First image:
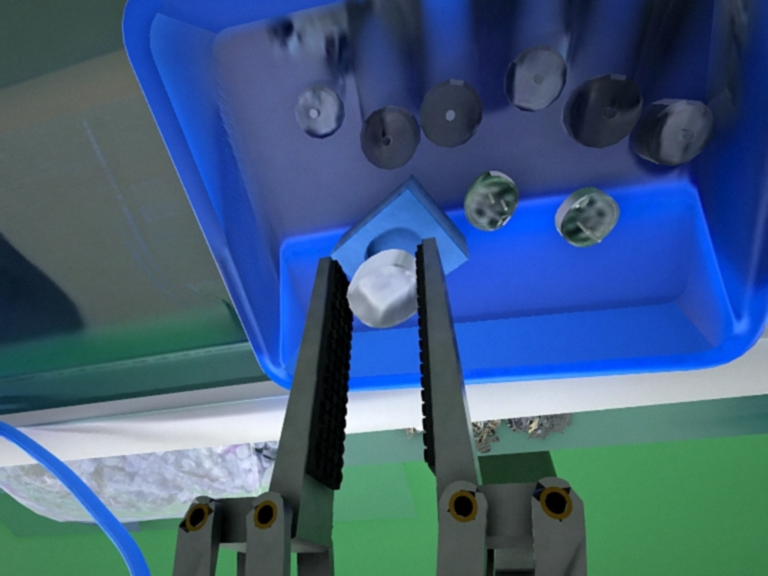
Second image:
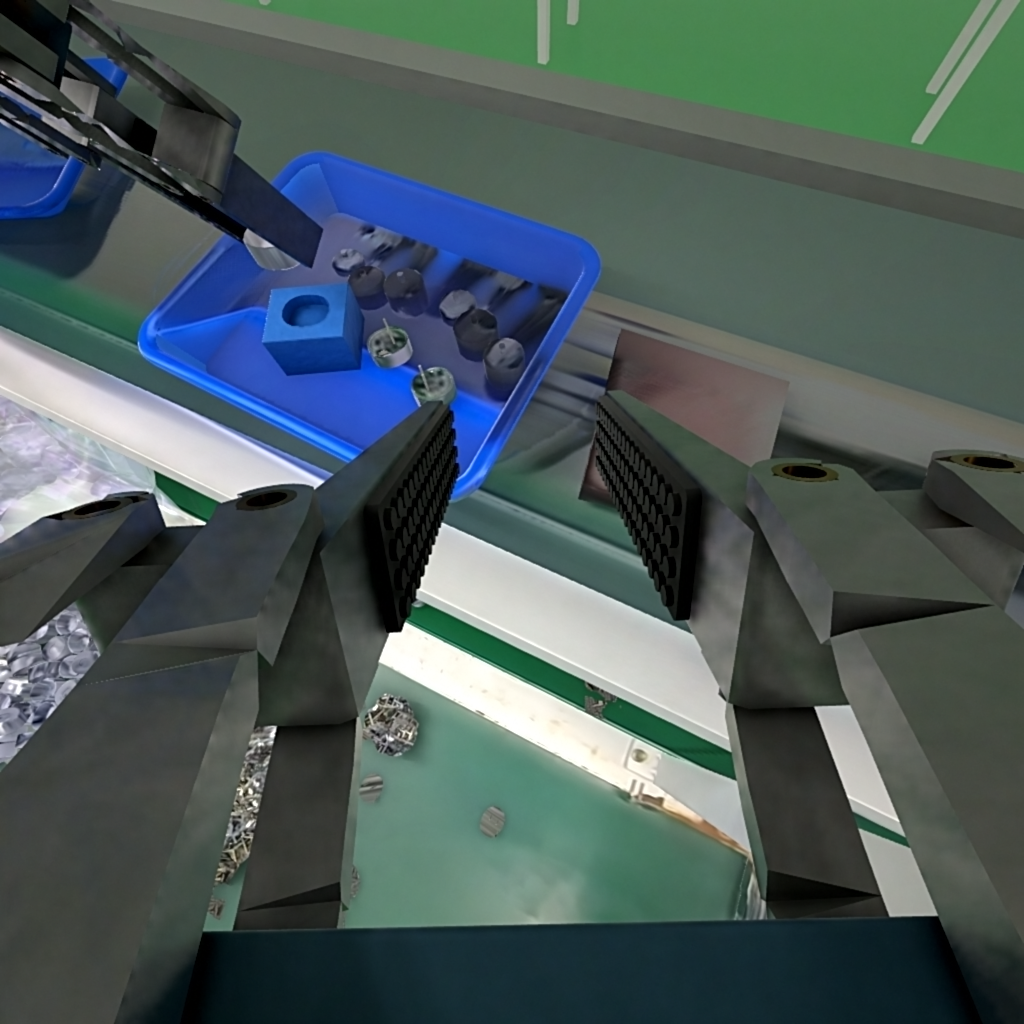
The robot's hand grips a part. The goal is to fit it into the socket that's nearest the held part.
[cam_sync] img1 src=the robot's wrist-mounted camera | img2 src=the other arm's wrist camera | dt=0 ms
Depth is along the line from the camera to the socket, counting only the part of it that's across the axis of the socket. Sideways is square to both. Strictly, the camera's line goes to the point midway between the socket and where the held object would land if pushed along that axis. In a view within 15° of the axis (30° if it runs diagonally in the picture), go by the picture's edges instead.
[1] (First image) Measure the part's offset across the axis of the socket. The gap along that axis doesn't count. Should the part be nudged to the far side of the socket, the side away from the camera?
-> Yes
